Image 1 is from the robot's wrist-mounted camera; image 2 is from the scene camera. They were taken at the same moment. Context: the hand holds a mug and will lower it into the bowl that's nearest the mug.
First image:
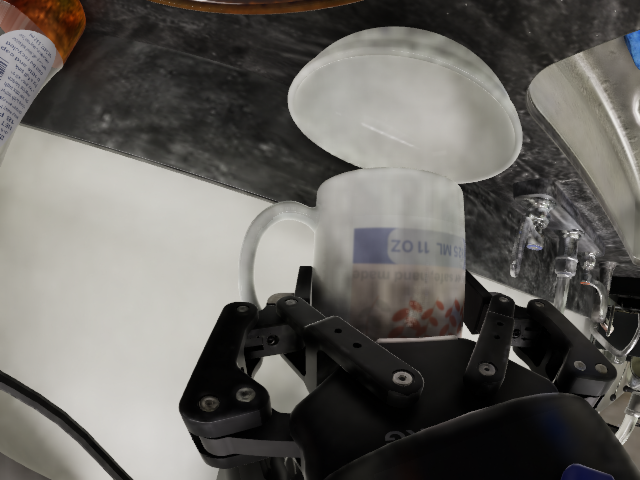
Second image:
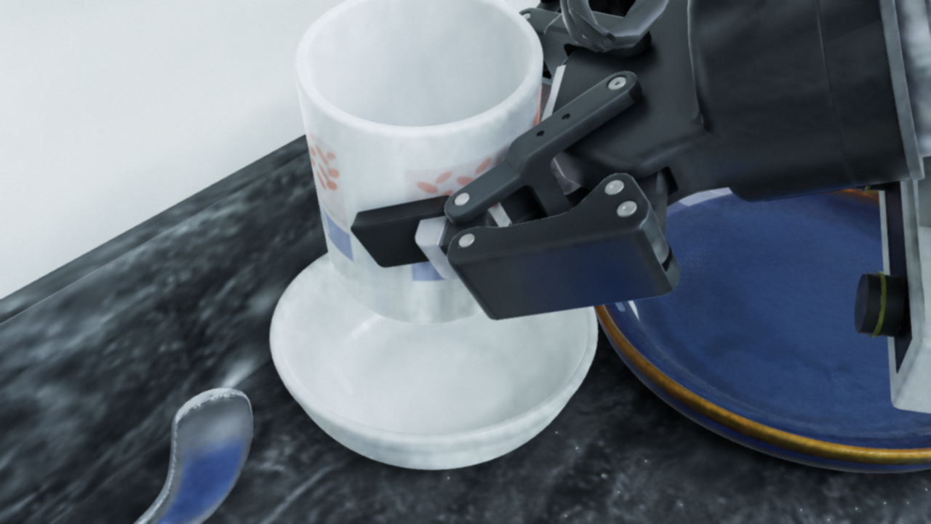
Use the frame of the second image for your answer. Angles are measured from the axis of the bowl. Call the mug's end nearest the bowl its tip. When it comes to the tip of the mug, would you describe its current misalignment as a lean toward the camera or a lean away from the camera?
Away

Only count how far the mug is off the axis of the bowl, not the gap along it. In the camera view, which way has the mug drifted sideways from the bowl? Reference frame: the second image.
To the left
